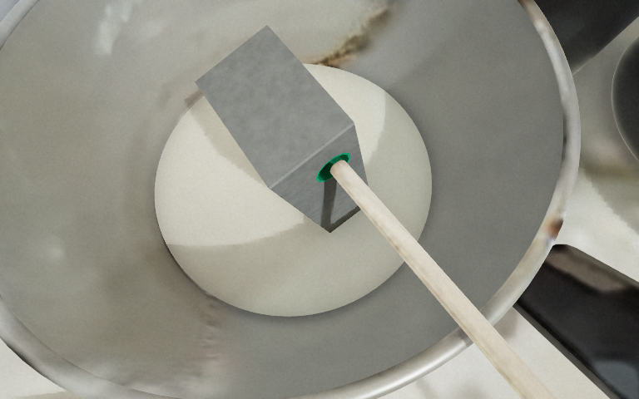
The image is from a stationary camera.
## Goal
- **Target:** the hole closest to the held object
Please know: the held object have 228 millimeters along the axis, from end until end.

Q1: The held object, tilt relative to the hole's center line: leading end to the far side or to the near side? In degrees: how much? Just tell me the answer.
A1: far side, 4.6°
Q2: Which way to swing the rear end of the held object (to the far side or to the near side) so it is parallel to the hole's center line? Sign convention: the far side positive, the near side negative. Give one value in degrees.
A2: 4.6
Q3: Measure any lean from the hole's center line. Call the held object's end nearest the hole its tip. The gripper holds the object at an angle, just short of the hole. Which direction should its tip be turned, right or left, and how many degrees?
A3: Right, 1.5 degrees
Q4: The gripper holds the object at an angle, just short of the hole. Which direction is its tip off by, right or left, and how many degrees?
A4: Left, 1.5 degrees
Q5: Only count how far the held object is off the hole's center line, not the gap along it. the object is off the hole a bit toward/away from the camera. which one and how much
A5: toward, 3.8 mm
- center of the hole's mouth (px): [333, 167]
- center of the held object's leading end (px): [336, 165]
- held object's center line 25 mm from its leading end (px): [398, 236]
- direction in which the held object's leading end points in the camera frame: [-0.57, -0.72, 0.39]
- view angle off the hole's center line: 68.5°
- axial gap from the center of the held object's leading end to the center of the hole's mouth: 1.6 mm
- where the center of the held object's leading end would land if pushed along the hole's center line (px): [333, 161]
